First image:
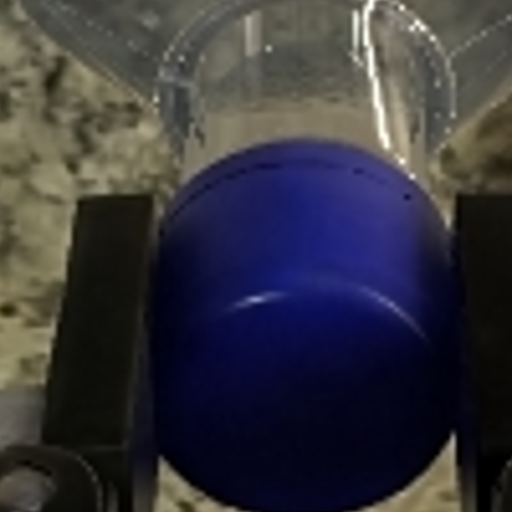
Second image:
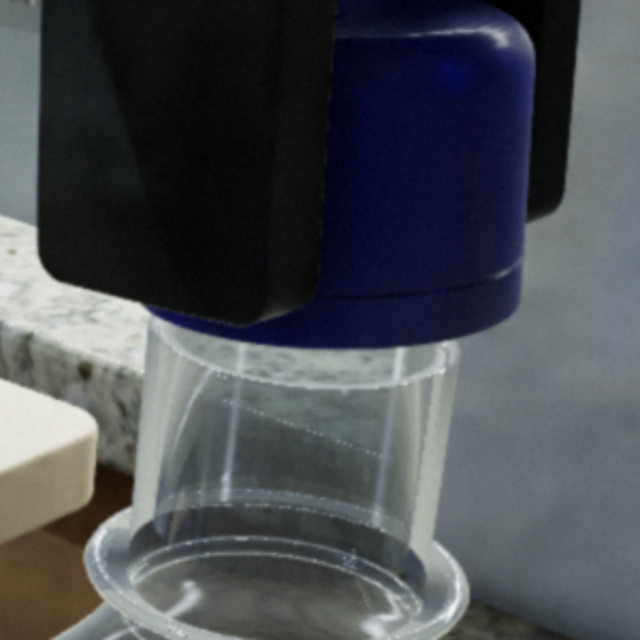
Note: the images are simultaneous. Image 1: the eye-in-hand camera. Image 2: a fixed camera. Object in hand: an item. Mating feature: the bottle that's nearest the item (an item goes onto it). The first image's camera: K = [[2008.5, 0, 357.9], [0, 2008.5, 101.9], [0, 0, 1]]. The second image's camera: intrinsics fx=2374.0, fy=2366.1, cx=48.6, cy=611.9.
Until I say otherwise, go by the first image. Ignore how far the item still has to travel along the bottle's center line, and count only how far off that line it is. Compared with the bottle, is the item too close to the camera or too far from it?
Too far
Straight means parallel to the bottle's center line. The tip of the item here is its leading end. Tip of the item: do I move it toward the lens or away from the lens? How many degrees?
Toward the lens, 5°
